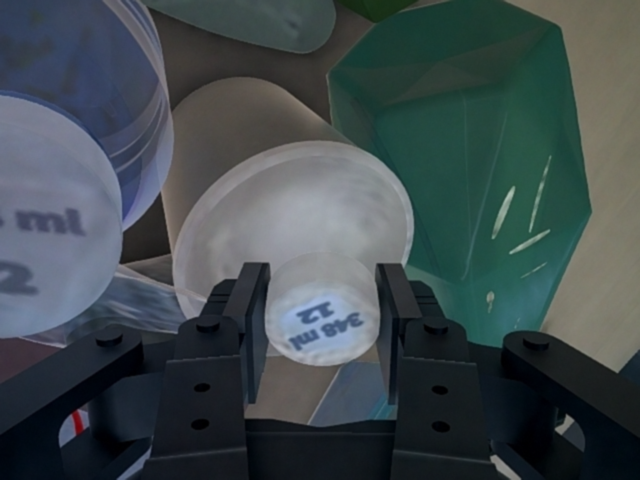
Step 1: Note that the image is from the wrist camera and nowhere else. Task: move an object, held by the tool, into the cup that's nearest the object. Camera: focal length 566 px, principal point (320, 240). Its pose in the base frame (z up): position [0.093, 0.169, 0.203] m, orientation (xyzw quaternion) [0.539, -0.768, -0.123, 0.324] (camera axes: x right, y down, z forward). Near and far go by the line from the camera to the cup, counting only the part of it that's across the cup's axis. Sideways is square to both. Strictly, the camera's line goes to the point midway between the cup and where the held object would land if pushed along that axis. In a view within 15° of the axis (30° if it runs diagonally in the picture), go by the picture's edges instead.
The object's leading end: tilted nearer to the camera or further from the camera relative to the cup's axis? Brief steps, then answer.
Leading end at (322, 294)
10 mm back along its center line: (322, 318)
If it were straight, that would be at (336, 317)
The difference has a component of 3.8 px nearer to the camera
At about 2.57 px/mm, that's 3.8 / 2.57 = 1.5 mm
Its tail end leans asin(1.5 / 10) = 9° that way, so its leading end points further from the camera
Final answer: further
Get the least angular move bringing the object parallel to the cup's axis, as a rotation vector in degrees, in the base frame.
[21, -5, 0]
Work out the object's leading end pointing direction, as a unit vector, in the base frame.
[-0.09, -0.35, -0.93]
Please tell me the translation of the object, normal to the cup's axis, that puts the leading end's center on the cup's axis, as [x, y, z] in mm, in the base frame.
[0.2, 0.2, 0.0]
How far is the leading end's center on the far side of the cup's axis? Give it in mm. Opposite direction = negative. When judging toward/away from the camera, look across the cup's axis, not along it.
0.2
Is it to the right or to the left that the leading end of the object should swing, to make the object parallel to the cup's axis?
left
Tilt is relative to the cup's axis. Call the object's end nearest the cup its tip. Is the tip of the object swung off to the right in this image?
Yes.
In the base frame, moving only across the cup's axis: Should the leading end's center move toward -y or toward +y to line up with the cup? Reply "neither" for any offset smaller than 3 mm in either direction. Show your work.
Move to the right ≈ -0.2 mm, along [0.18, -0.98, 0.00]
Move further from the camera ≈ -0.2 mm, along [-0.98, -0.18, 0.00]
y: -0.2 × -0.98 + -0.2 × -0.18 = 0.2 mm
Final answer: neither
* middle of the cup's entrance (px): (303, 263)
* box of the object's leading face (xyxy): [267, 249, 376, 333]
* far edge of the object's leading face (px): (341, 331)
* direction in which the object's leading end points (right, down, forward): [0.00, -0.57, 0.82]
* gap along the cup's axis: 15.0 mm
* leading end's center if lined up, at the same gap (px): (321, 293)
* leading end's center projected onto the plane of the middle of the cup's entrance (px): (303, 263)
